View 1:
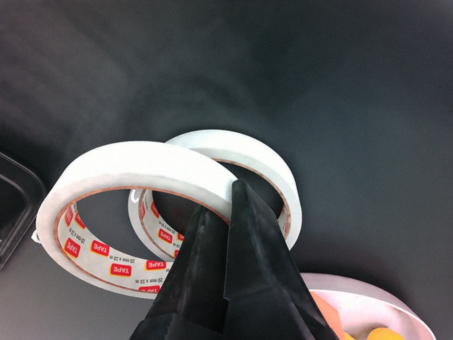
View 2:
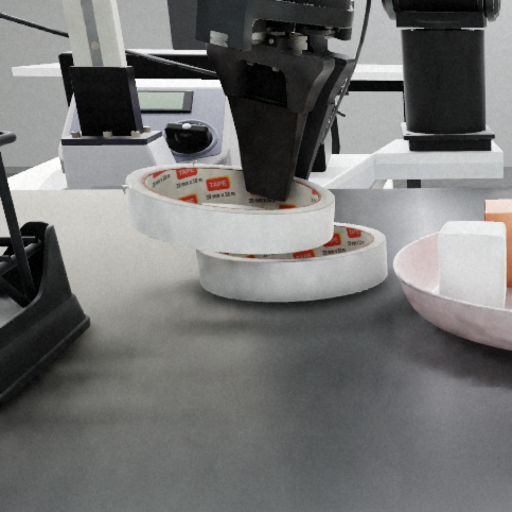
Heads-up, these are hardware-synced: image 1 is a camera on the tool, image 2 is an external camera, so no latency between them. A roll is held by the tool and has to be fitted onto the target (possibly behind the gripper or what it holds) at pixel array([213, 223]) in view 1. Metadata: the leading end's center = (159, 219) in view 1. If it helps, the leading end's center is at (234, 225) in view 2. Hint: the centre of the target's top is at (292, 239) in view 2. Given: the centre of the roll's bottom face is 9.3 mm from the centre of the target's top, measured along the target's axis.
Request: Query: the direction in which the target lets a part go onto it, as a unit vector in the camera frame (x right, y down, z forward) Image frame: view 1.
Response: [0.08, -0.55, 0.83]
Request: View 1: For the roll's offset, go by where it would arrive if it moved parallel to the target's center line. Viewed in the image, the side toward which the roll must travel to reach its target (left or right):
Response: Right
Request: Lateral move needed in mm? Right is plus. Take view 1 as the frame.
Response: 27 mm
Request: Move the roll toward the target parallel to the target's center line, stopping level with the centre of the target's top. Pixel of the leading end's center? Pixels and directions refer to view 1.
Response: (164, 206)
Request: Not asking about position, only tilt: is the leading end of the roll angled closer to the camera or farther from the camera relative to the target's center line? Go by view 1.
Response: Closer
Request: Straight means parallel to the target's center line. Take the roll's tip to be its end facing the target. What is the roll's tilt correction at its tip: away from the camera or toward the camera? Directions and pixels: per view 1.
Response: The tip needs 5.9° away from the camera.
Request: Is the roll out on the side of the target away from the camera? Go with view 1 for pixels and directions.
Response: No
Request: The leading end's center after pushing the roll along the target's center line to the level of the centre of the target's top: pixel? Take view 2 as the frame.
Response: (236, 244)
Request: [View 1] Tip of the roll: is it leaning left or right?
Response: Left.
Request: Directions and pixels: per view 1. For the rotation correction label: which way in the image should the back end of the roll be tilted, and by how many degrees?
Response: Left, 5.7°
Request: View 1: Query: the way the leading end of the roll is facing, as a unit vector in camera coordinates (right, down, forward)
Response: [0.01, -0.65, 0.76]
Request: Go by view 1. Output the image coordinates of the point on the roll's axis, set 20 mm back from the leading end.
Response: (150, 255)
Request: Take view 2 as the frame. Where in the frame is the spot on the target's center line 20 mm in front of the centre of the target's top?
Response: (288, 198)
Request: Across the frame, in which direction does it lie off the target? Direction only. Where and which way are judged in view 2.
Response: left
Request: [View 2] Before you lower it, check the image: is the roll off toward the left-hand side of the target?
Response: Yes
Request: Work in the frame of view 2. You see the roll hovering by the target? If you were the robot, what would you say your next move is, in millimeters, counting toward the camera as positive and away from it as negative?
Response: -5 mm
